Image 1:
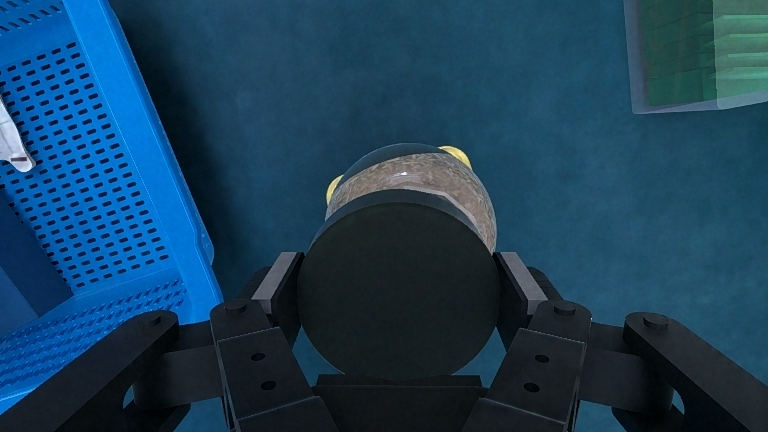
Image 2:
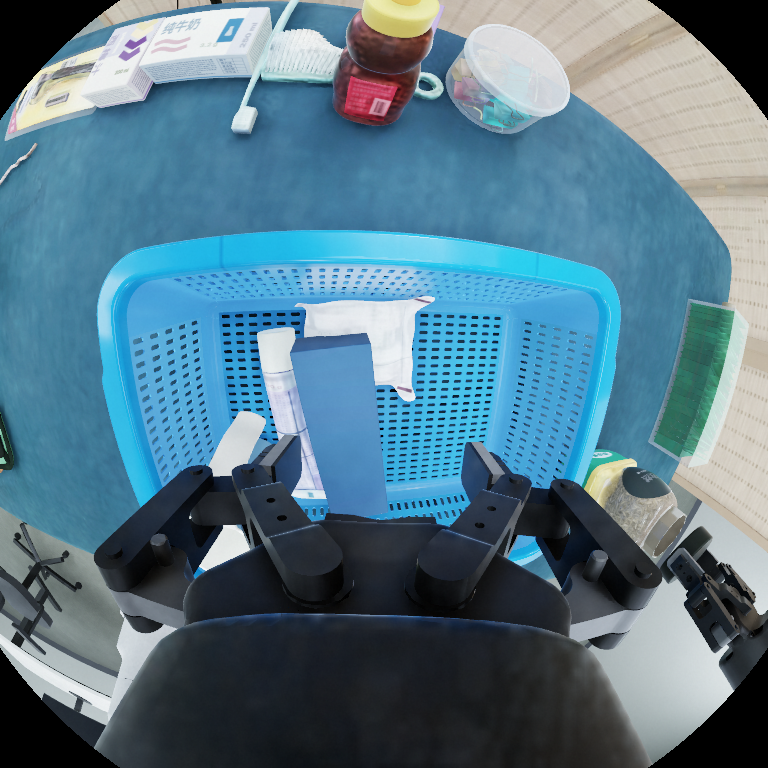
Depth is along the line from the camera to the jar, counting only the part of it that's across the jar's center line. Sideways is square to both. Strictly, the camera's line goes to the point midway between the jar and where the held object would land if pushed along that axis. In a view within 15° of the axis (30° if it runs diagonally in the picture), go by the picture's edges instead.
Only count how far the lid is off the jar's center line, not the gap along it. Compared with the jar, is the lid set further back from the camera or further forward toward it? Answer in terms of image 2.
Further forward

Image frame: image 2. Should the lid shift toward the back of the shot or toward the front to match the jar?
Toward the back

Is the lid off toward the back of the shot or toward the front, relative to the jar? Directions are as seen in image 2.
Toward the front

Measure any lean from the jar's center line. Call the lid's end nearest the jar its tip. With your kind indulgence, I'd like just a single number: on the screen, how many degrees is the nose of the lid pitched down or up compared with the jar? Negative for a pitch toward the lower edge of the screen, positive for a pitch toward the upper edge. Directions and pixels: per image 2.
+7°

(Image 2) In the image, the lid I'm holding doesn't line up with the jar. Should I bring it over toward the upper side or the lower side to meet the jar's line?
upper

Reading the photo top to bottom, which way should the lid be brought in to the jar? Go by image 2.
Toward the top
